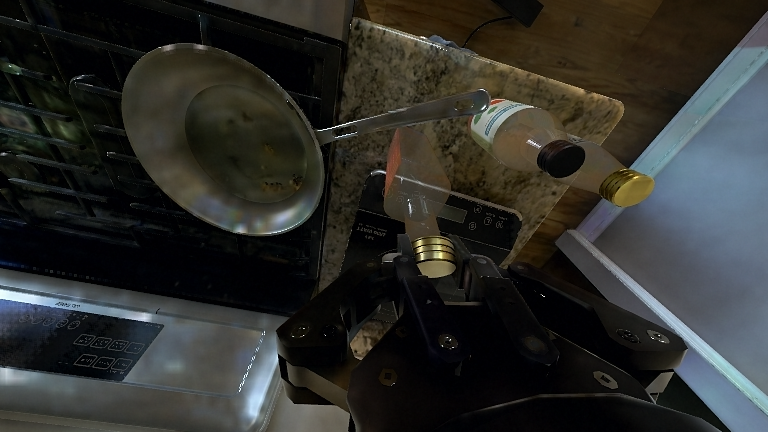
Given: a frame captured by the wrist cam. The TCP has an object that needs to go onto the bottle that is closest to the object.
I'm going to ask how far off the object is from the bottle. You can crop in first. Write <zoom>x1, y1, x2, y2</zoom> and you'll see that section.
<zoom>380, 200, 480, 300</zoom>
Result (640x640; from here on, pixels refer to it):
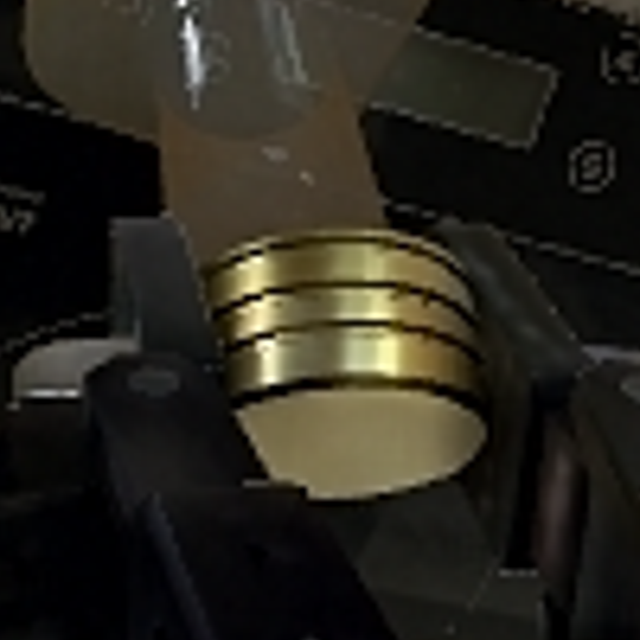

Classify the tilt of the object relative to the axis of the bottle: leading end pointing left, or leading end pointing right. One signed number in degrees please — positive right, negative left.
4

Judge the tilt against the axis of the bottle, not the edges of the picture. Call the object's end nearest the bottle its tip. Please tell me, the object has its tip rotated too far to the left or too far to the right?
Too far to the right.

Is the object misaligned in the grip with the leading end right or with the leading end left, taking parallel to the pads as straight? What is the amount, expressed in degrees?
0 degrees

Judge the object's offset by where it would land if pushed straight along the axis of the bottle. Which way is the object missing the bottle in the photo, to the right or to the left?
It's missing it to the right.

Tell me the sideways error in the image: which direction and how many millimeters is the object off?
Right, 3.5 mm

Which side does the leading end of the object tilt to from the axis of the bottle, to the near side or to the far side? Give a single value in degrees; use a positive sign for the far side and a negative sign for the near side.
-21

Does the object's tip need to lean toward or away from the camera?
It needs to lean away from the camera.
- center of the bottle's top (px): (281, 269)
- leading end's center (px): (320, 299)
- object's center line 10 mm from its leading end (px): (330, 386)
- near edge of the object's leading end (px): (303, 229)
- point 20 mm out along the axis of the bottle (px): (303, 398)
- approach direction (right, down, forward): [0.04, -0.54, 0.84]
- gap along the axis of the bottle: 5.7 mm
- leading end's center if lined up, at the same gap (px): (287, 303)
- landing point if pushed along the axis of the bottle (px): (313, 265)
